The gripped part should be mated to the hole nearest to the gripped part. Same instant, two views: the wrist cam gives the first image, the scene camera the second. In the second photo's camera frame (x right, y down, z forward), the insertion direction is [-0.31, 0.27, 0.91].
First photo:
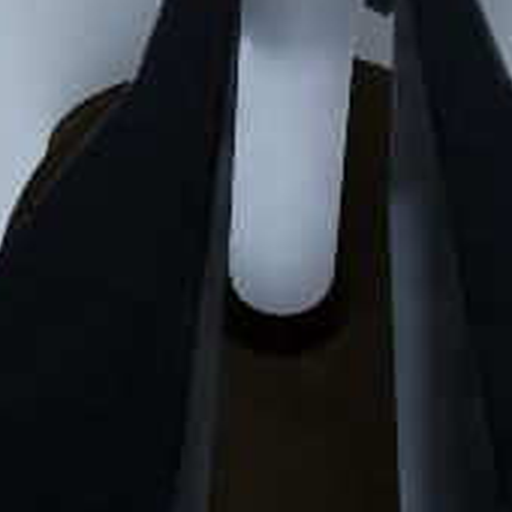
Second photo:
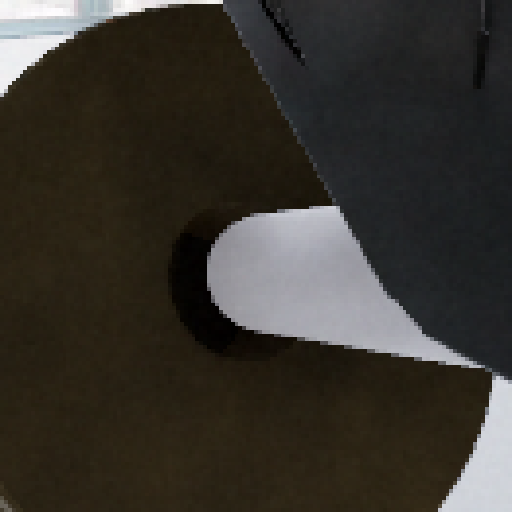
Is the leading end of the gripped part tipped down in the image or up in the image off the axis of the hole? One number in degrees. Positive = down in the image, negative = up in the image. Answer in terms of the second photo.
-8

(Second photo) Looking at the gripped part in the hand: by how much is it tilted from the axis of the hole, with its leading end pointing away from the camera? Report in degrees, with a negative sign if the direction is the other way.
2

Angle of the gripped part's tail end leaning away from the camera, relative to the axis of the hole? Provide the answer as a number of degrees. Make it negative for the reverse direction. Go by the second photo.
-2

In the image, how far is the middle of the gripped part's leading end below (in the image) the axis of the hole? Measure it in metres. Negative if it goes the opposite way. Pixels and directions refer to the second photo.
0.000
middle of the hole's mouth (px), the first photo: (279, 285)
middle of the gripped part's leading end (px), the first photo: (281, 272)
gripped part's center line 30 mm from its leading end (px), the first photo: (294, 72)
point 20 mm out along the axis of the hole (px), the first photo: (283, 184)
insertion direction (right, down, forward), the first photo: [-0.01, 0.57, 0.82]
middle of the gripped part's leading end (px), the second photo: (258, 272)
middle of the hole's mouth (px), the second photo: (245, 278)
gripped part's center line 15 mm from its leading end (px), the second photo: (344, 274)
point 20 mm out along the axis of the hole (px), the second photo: (356, 243)
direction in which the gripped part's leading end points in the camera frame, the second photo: [-0.32, 0.14, 0.94]
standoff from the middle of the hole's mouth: 0.003 m
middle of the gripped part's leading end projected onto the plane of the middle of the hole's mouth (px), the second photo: (244, 277)
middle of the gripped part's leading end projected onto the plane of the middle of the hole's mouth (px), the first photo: (280, 287)
